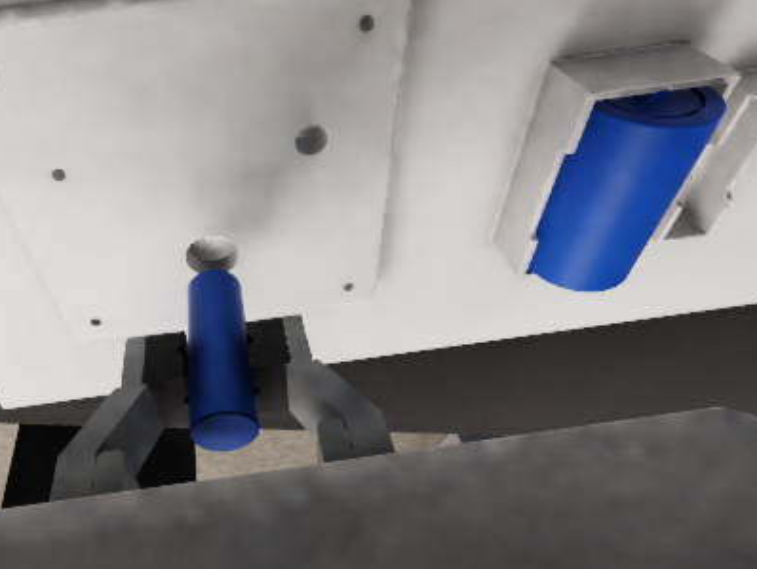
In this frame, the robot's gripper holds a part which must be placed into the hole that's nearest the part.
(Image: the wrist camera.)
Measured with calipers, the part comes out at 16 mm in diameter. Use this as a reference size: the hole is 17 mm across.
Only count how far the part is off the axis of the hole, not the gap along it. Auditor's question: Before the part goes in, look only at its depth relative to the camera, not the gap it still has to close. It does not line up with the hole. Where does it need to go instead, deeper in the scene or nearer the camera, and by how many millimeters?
Deeper in the scene, 2.2 mm

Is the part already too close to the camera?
Yes

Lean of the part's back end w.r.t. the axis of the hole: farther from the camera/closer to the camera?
Closer

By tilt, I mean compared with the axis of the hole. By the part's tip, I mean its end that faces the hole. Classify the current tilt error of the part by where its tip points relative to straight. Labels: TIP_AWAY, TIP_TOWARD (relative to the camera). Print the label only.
TIP_AWAY

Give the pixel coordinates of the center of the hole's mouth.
(212, 256)

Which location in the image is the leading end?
(214, 289)

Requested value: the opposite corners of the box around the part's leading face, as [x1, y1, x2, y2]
[187, 268, 241, 308]

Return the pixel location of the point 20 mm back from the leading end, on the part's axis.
(218, 339)

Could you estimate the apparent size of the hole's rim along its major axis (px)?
53

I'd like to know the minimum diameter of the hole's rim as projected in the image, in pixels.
39

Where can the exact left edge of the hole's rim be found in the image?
(186, 258)

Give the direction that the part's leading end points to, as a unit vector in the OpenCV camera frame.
[-0.10, -0.65, 0.75]

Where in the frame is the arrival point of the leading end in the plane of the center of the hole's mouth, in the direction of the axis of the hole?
(211, 251)

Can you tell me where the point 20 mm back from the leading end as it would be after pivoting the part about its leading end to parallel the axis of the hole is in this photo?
(218, 342)
